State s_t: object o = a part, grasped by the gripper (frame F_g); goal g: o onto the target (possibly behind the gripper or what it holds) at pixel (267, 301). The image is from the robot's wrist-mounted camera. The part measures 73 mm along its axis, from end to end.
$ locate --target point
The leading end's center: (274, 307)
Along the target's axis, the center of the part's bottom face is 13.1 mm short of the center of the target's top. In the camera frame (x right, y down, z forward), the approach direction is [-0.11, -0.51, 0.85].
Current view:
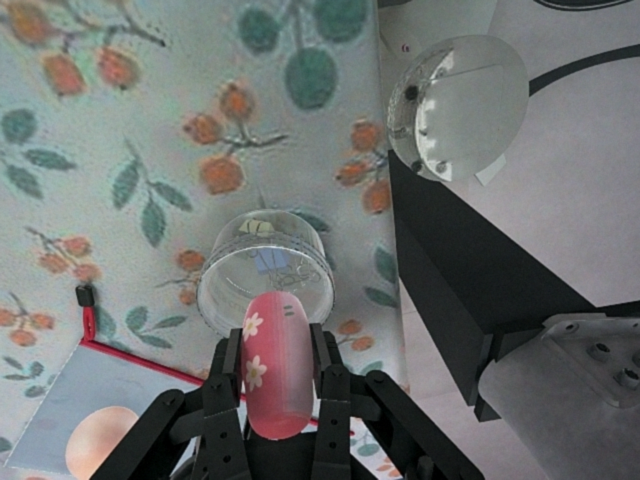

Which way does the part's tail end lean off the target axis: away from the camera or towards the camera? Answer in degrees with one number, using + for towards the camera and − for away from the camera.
-11

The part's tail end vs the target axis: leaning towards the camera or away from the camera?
away

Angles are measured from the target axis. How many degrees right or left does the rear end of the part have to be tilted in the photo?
4° left.

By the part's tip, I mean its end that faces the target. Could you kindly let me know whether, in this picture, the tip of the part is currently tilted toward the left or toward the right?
The tip is tilted toward the left.

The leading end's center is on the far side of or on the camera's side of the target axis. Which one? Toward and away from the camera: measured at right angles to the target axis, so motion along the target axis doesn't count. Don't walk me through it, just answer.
camera's side

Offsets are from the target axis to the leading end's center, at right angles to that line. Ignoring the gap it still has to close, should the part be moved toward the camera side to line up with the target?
No
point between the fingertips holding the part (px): (276, 344)
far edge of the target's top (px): (265, 348)
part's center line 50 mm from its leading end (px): (279, 386)
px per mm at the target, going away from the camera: 1.1
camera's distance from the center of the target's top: 22.0 cm
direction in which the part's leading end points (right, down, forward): [-0.16, -0.66, 0.74]
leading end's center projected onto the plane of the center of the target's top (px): (275, 294)
